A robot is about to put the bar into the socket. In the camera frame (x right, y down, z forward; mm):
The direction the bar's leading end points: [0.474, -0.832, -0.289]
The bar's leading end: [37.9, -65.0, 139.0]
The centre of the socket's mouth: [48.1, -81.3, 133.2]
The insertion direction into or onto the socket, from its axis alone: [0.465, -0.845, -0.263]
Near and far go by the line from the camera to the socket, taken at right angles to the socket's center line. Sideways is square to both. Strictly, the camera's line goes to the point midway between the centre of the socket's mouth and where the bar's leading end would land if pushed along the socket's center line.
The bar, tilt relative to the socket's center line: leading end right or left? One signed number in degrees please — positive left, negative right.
-1
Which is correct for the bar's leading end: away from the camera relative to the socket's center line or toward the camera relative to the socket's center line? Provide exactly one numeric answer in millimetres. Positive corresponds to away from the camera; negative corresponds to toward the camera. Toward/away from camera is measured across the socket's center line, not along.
1
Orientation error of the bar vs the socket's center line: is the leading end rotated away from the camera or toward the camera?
Toward
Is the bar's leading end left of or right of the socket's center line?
Left
